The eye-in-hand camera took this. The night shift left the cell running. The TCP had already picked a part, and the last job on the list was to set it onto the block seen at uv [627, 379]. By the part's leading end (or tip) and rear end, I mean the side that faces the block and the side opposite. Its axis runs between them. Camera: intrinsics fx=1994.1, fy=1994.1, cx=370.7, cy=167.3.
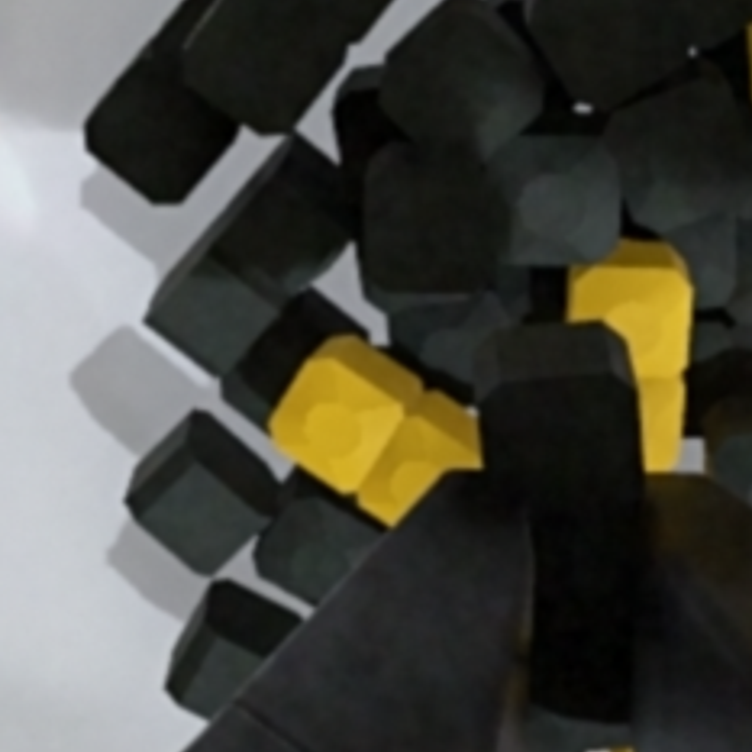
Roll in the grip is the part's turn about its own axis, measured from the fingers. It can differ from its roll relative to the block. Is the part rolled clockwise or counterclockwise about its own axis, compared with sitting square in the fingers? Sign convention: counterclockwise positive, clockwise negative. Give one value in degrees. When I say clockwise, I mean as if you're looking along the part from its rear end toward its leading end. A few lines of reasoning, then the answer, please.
Across its leading end, its midline runs from (488, 515) to (638, 502)
Square in the fingers, that would run from (487, 508) to (638, 510)
So it's rolled about 7° counterclockwise
Answer: 7
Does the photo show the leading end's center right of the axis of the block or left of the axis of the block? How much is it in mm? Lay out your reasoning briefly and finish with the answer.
Leading end at (563, 509), block at (627, 379)
Gap along the axis ≈ 16.9 mm
Pushed straight on, it lands at (550, 389)
Its miss has a component of 77.7 px left
Scale that way ≈ 15.65 px/mm
Offset = 77.7 / 15.65 = 5.0 mm
Answer: left, 5.0 mm
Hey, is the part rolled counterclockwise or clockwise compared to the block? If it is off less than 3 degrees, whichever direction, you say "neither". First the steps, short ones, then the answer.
Across its leading end, its midline runs from (488, 515) to (638, 502)
Matched to the block, that would run from (487, 507) to (638, 511)
So it's rolled about 8° counterclockwise
Answer: counterclockwise
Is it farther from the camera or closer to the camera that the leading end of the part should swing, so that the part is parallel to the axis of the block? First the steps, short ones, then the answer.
Leading end at (563, 509)
10 mm back along its center line: (577, 609)
If it were straight, that would be at (572, 598)
The difference has a component of 11.8 px farther from the camera
At about 17.37 px/mm, that's 11.8 / 17.37 = 0.7 mm
Its rear end leans asin(0.7 / 10) = 4° that way, so its leading end points closer to the camera
Answer: farther
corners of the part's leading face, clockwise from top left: (469, 330), (625, 316), (651, 676), (505, 688)
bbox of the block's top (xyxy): [565, 271, 693, 484]
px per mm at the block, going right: 15.7
